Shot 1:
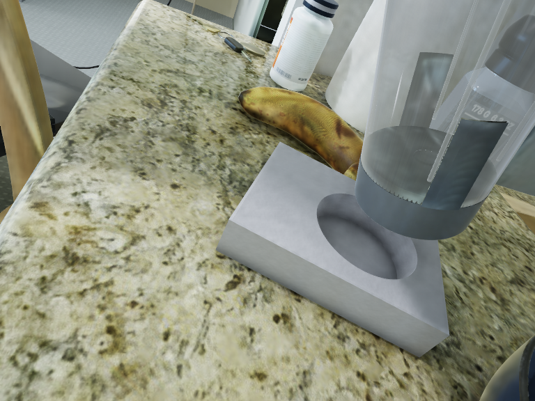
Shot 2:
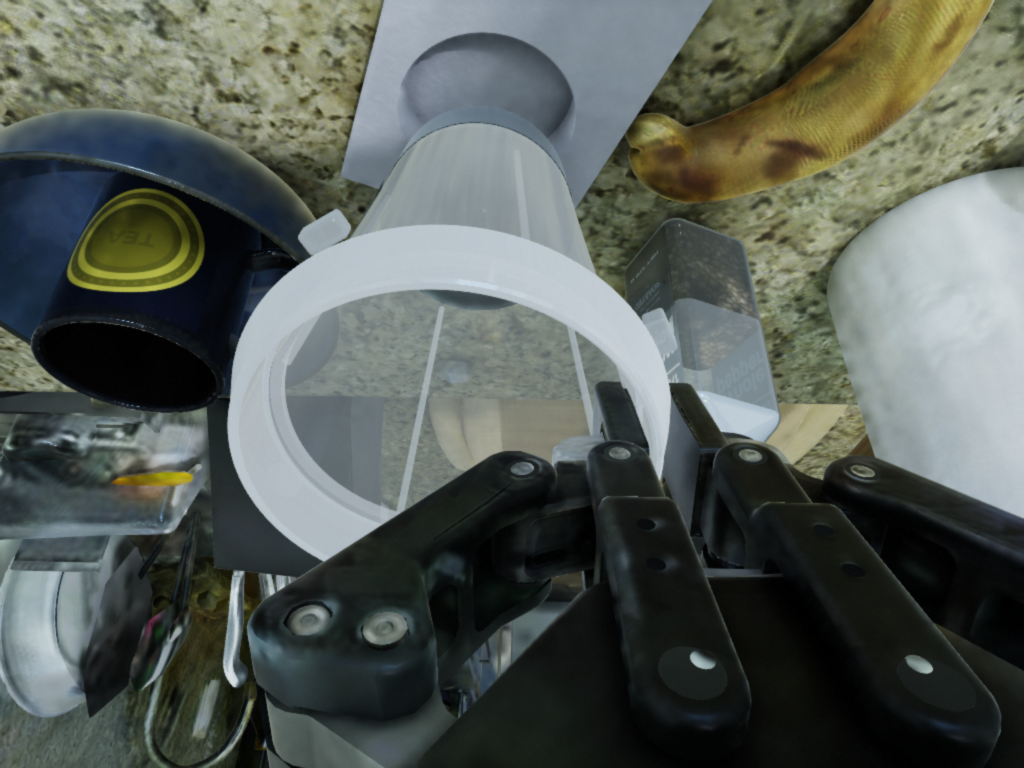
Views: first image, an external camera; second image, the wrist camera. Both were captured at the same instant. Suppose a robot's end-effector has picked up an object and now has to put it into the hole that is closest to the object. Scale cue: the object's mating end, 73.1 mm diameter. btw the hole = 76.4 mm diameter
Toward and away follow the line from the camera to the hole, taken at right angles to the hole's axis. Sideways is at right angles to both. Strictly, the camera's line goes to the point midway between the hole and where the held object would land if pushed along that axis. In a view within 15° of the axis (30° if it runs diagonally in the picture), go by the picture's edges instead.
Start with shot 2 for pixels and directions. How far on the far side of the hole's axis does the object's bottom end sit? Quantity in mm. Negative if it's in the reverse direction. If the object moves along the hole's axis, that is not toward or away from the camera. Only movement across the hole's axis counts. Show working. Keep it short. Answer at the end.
Shot 2: leading end at (481, 193), hole at (486, 119)
Shot 1: leading end at (410, 200), hole at (367, 232)
Let g be the gap along the axis, d the offset away from shot 2's camera, and s the offset to the right in shot 2
s ≈ 0.1 mm
In shot 2 it looks 28.7 mm out along the axis: 0.58 g + 0.81 d = 28.7
In shot 1 it looks 32.5 mm out along the axis: 0.84 g + 0.31 d + 0.45 s = 32.5
Solving: g = 34.7 mm, d = 10.6 mm
So: +10.6

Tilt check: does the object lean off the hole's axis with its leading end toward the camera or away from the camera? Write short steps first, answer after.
If it were straight, the object would be seen about 41° from end-on
It's seen about 22° from end-on
Its back end leans 41 - 22 = 19° toward the camera, so its leading end points away from the camera
So: Away
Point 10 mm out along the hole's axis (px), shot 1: (375, 222)
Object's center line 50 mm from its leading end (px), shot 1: (437, 130)
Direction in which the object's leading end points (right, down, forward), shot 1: [-0.04, 0.75, 0.66]
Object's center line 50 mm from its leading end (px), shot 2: (474, 248)
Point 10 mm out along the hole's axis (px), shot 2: (485, 134)
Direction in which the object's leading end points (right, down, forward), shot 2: [0.01, -0.62, 0.79]
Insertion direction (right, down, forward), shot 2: [0.03, -0.84, 0.54]
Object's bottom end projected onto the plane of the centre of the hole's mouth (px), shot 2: (485, 139)
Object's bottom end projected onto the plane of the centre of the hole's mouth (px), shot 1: (380, 236)

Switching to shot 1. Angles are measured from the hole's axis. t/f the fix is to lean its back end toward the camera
false
